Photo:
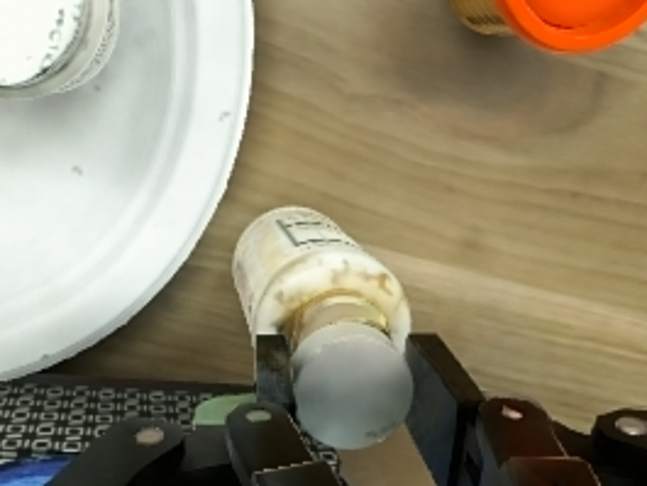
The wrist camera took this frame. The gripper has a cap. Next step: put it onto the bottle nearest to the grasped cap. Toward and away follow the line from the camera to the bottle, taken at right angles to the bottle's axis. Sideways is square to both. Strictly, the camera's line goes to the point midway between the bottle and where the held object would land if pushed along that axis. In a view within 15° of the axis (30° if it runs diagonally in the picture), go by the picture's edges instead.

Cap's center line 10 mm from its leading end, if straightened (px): (354, 396)
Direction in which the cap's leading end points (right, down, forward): [-0.06, -0.30, 0.95]
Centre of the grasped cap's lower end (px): (344, 378)
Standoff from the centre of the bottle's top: 4.3 mm
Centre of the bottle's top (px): (351, 360)
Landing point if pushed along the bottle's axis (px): (340, 371)
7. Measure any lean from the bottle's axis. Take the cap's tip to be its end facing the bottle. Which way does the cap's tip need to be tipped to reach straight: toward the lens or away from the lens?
Toward the lens, by 5°.
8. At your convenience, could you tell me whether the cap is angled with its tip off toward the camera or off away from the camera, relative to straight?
Away
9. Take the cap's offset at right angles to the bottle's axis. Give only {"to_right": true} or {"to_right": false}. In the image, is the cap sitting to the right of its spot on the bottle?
{"to_right": false}
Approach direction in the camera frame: [-0.11, -0.36, 0.93]
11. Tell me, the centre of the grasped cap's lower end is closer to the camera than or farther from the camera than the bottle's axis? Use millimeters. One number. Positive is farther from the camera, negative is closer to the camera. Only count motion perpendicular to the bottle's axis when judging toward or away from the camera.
1.0
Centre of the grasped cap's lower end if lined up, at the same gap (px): (356, 367)
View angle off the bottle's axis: 26 degrees
